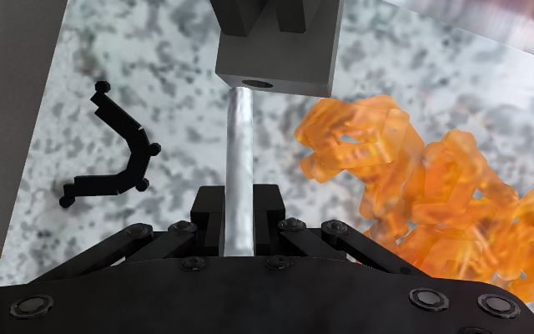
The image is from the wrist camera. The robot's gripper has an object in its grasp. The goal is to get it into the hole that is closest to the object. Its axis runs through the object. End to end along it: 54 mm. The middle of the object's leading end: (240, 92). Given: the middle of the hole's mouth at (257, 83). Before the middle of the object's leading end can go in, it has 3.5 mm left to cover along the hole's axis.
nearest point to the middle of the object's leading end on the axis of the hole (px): (255, 94)
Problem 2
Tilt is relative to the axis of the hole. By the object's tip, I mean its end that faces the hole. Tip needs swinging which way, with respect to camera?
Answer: Toward the camera.
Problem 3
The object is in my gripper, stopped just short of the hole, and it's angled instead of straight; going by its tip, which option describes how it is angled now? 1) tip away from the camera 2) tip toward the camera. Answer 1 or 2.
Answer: 1
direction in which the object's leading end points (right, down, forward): [-0.01, -0.95, 0.30]
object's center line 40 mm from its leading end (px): (238, 216)
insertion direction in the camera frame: [0.14, -0.99, 0.03]
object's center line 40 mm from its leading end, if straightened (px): (222, 217)
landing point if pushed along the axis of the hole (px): (241, 81)
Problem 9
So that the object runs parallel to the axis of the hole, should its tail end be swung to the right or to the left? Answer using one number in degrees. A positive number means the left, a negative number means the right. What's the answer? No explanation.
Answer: 7
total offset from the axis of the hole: 5 mm
